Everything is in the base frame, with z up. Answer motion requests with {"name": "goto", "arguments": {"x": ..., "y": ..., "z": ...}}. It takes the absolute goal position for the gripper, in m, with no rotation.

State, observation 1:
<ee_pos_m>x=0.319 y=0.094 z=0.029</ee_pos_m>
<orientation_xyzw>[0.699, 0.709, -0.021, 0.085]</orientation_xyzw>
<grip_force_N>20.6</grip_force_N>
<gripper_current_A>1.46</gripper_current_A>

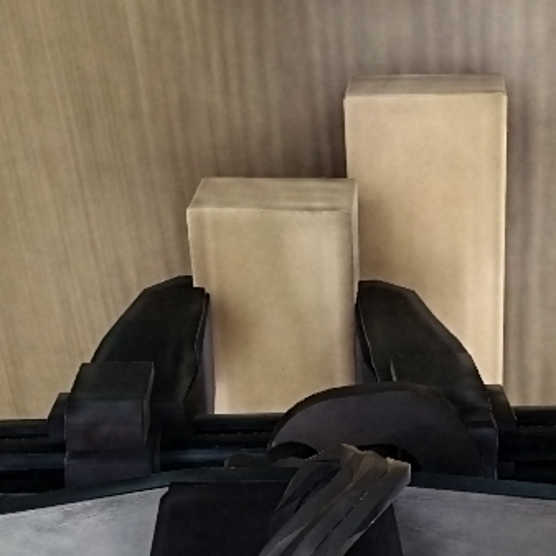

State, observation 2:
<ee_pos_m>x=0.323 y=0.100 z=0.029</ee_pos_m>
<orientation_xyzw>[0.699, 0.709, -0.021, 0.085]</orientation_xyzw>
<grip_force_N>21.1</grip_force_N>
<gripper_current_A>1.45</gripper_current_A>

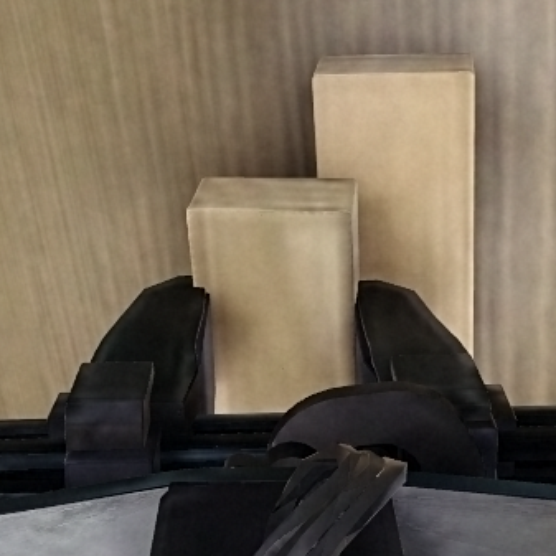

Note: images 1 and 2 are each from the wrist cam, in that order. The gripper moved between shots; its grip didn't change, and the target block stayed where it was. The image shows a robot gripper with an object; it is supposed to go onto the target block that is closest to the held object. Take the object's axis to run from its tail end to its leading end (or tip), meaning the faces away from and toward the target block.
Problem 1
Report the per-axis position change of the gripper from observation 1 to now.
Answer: x=0.004 y=0.006 z=0.000
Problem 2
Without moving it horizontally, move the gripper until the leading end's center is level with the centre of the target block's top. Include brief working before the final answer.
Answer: Now at x=0.323 y=0.100 z=0.029
Move by x=0.000 y=0.000 z=-0.006
x: 0.323 + 0.000 = 0.323
y: 0.100 + 0.000 = 0.100
z: 0.029 - 0.006 = 0.023
Final answer: {"name": "goto", "arguments": {"x": 0.323, "y": 0.100, "z": 0.023}}
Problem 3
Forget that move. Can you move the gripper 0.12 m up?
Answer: {"name": "goto", "arguments": {"x": 0.323, "y": 0.100, "z": 0.149}}
